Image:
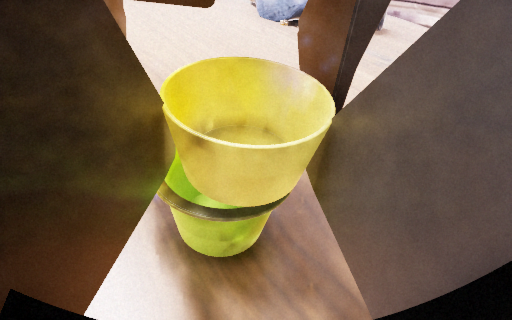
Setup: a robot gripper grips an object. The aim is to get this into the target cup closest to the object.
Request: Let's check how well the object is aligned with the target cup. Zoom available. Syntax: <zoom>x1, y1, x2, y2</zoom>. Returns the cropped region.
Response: <zoom>60, 50, 310, 300</zoom>
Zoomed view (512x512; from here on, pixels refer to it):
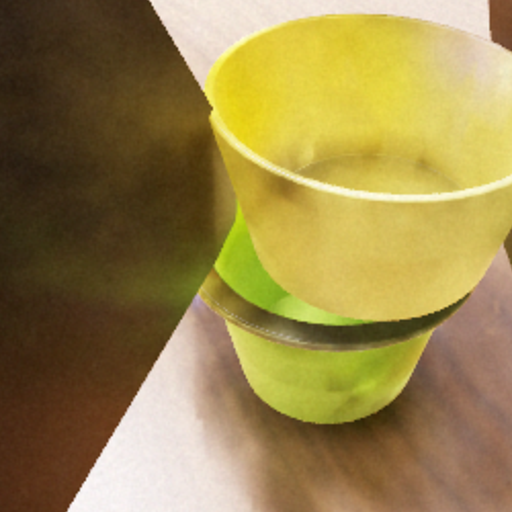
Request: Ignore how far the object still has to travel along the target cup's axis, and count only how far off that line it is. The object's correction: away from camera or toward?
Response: Away from the camera.
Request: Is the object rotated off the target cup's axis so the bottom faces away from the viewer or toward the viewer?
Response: Away
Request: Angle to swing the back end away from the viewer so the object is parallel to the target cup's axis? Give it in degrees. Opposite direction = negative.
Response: +4
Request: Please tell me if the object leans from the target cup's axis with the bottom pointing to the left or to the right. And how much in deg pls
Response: Right, 1°
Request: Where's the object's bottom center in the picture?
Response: (374, 226)
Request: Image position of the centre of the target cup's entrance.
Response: (337, 227)
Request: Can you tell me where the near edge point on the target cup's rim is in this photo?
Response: (325, 322)
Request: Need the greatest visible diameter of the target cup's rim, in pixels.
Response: 255 px
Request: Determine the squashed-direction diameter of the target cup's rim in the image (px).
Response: 162 px
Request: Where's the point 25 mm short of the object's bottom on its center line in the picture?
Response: (386, 104)
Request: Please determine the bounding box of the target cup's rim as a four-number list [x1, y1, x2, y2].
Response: [207, 159, 461, 322]
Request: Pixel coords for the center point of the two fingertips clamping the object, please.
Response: (370, 196)
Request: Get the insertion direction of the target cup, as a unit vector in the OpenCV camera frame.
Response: [-0.12, 0.77, 0.62]
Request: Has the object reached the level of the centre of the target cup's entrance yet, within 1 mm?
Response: No
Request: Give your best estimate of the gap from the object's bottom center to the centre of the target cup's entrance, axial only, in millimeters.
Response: 5.0 mm
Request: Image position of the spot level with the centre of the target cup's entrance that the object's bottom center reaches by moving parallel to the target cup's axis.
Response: (372, 247)
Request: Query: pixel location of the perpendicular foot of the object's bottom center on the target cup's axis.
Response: (339, 206)
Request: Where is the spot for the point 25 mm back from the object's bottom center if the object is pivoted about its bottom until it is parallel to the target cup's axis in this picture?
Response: (389, 99)
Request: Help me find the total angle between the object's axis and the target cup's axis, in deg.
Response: 4°
